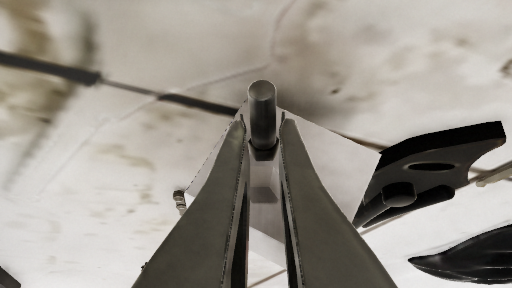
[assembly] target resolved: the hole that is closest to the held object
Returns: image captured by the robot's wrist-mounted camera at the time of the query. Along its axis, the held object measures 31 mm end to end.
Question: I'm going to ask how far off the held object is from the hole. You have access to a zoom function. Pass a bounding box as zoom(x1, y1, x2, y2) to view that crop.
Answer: zoom(170, 70, 380, 280)
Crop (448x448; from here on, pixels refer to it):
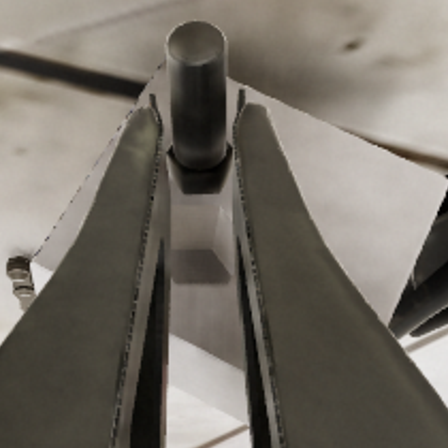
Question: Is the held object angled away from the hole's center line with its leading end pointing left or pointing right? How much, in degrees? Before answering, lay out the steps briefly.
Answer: Leading end at x=200, y=172
30 mm back along its center line: x=196, y=47
If it were straight, that would be at x=215, y=68
The difference has a component of 22.7 px left
At about 7.3 px/mm, that's 22.7 / 7.3 = 3.1 mm
Its back end leans asin(3.1 / 30) = 6° that way, so its leading end points right
Answer: 6° right
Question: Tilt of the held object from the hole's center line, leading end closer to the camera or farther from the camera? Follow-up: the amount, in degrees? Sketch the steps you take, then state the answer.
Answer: If it were straight, the held object would be seen about 29° from end-on
It's seen about 35° from end-on
Its back end leans 35 - 29 = 6° farther from the camera, so its leading end points closer to the camera
Answer: 6° closer
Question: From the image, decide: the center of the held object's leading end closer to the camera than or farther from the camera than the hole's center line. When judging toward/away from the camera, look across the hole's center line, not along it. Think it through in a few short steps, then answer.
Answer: Leading end at x=200, y=172, hole at x=198, y=244
Gap along the axis ≈ 14.9 mm
Pushed straight in, it lands at x=195, y=212
Its miss has a component of 30.8 px farther from the camera
Scale that way ≈ 5.2 px/mm
Offset = 30.8 / 5.2 = 5.9 mm
Answer: farther
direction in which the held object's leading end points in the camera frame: [0.04, 0.59, 0.81]
